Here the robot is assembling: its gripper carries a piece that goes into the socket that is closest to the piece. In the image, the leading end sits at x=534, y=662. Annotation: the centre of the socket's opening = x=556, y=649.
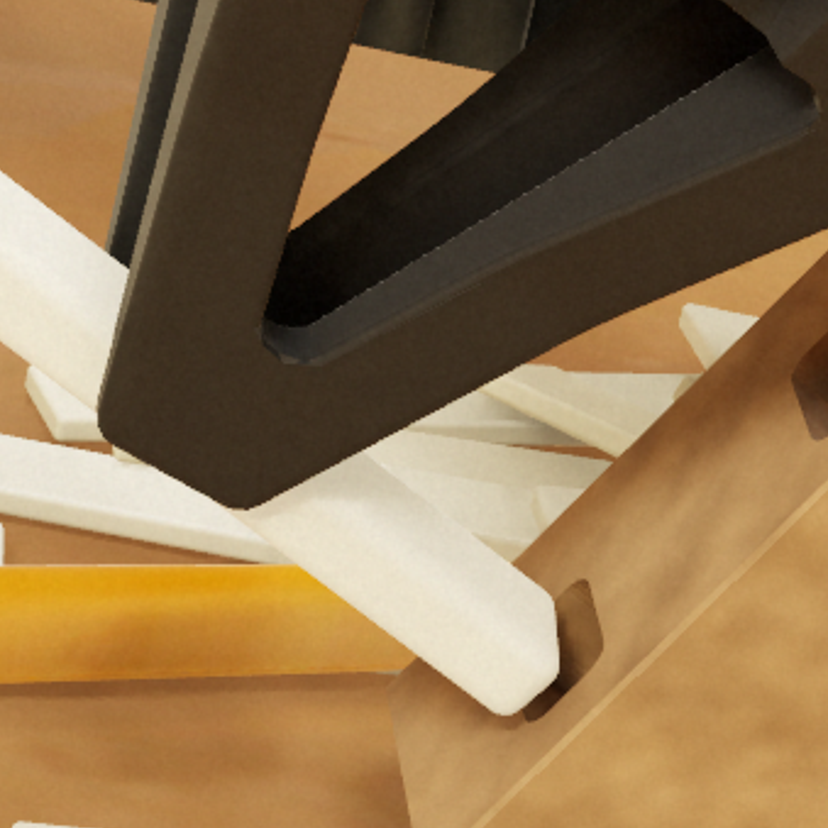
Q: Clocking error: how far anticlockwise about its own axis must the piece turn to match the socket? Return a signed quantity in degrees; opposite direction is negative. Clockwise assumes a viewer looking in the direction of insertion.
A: 6.4
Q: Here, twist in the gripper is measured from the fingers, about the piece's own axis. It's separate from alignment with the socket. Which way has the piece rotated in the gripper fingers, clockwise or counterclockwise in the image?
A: Clockwise
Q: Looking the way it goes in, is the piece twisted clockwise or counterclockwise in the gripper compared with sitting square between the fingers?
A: It's twisted clockwise in the gripper.
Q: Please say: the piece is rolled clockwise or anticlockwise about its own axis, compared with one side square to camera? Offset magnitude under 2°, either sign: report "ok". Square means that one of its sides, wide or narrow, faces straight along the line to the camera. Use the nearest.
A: clockwise
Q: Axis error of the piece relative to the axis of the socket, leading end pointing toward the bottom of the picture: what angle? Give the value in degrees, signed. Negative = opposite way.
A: 0.4
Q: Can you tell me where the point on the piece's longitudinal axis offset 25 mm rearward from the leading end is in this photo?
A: x=312, y=493
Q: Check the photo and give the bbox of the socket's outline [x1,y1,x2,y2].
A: [507, 569, 607, 731]
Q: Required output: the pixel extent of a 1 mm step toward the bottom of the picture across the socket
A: 12.1
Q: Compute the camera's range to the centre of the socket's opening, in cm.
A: 45.1 cm
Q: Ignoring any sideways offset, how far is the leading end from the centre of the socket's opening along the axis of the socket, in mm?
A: 1.4 mm
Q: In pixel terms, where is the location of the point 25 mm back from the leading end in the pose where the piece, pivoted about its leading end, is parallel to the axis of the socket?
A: x=310, y=494
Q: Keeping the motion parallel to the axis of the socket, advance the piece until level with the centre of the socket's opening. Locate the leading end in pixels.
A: x=546, y=671
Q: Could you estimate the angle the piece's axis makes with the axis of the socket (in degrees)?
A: 0.7
